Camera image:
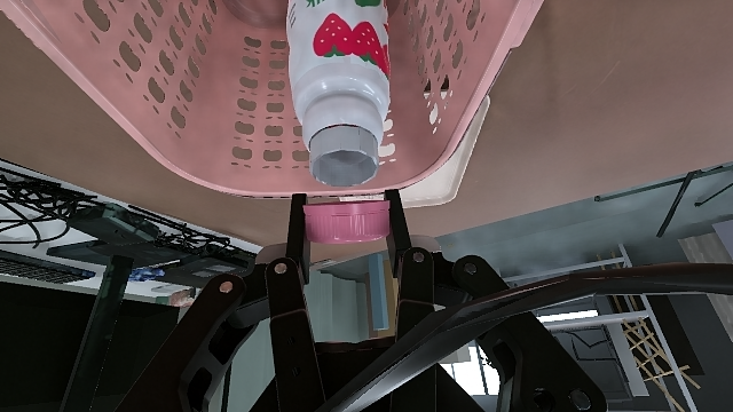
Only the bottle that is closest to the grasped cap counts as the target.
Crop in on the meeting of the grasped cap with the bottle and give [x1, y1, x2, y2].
[260, 130, 410, 280]
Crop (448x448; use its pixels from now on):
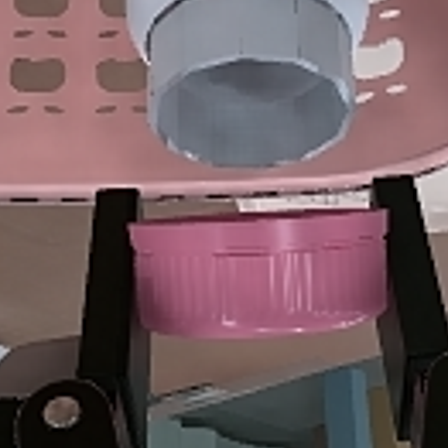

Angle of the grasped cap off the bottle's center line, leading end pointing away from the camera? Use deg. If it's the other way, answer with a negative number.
-29

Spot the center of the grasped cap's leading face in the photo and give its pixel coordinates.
[258, 215]

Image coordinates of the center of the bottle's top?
[252, 117]

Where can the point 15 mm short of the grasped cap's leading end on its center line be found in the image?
[264, 310]

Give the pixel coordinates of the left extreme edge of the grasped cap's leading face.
[129, 222]

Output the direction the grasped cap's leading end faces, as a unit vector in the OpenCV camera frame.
[-0.05, -1.00, -0.05]

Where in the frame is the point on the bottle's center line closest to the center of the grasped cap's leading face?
[257, 216]

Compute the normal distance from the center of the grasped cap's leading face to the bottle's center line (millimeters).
0.3 mm
